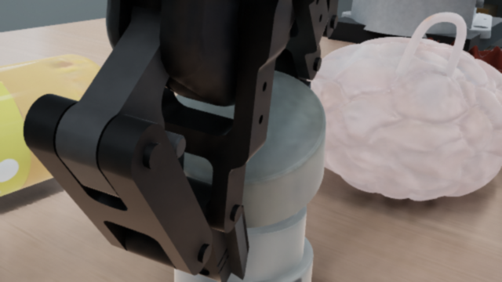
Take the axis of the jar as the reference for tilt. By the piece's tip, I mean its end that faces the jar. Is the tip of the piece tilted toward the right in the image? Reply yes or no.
yes

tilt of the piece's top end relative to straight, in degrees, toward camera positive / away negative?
+25.6°
